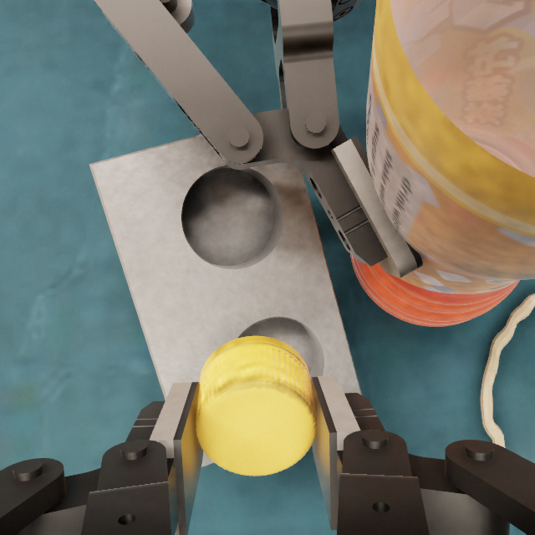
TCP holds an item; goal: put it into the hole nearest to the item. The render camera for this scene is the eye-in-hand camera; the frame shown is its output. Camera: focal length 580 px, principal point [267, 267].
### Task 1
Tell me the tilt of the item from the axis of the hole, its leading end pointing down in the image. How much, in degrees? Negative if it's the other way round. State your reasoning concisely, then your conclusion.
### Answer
Leading end at [255, 383]
20 mm back along its center line: [256, 431]
If it were straight, that would be at [271, 407]
The difference has a component of 25.0 px down in the image
At about 3.99 px/mm, that's 25.0 / 3.99 = 6.3 mm
Its tail end leans asin(6.3 / 20) = 18° that way, so its leading end points up in the image
Answer: -18
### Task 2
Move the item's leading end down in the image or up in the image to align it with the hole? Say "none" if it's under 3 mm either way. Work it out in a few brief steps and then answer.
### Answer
Leading end at [255, 383], hole at [276, 366]
Gap along the axis ≈ 30.6 mm
Pushed straight in, it lands at [236, 357]
Its miss has a component of 11.1 px up in the image
Scale that way ≈ 2.97 px/mm
Offset = 11.1 / 2.97 = 3.7 mm
Answer: Down
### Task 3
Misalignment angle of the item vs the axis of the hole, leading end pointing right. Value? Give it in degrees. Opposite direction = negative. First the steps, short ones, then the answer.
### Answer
Leading end at [255, 383]
20 mm back along its center line: [256, 431]
If it were straight, that would be at [271, 407]
The difference has a component of 13.6 px left
At about 4.02 px/mm, that's 13.6 / 4.02 = 3.4 mm
Its tail end leans asin(3.4 / 20) = 10° that way, so its leading end points right
Answer: 10
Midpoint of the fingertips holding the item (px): [256, 423]
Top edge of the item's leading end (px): [255, 335]
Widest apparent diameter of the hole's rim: 100 px
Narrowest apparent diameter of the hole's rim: 94 px
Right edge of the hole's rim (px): [324, 363]
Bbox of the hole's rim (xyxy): [227, 316, 324, 414]
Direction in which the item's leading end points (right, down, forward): [-0.04, -0.40, 0.92]
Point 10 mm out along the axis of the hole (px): [284, 374]
